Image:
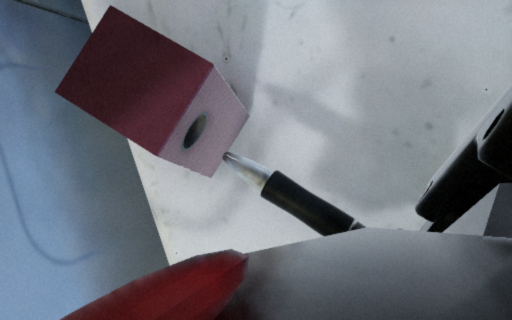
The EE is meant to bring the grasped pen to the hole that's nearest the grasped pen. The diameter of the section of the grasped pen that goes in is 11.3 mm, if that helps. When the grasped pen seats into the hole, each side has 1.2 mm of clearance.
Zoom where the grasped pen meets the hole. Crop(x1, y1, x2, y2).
crop(150, 60, 360, 270)
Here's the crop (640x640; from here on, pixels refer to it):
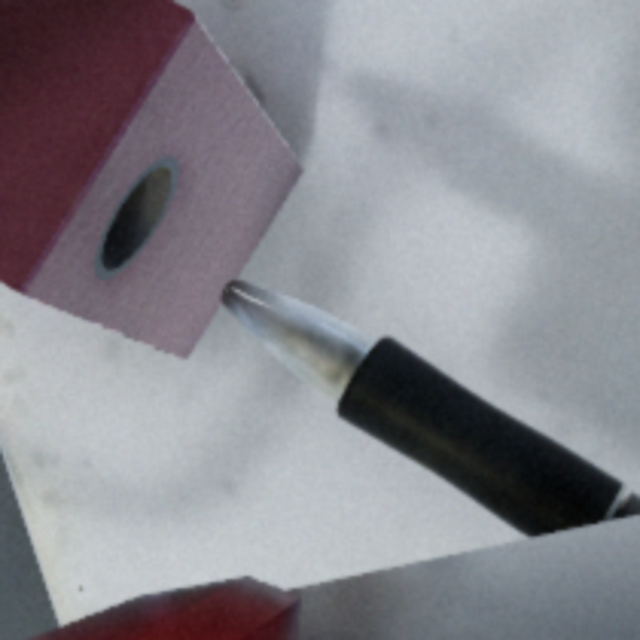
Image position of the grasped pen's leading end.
(226, 289)
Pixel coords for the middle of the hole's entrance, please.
(137, 218)
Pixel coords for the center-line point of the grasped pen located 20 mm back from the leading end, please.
(367, 377)
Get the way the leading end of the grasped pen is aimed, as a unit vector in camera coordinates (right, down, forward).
[-0.84, -0.52, 0.18]
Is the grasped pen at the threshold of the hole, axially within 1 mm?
no
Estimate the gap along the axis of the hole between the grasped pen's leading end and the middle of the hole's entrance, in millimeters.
11.3
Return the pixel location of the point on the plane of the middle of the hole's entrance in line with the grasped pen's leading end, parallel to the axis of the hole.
(148, 241)
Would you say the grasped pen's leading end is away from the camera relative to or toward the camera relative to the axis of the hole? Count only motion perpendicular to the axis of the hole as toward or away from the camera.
away
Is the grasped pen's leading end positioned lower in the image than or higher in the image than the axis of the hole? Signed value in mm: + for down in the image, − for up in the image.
1.6
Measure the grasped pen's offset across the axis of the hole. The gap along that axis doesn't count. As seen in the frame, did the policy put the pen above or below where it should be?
Below
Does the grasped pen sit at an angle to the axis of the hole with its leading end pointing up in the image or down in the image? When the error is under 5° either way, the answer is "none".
none
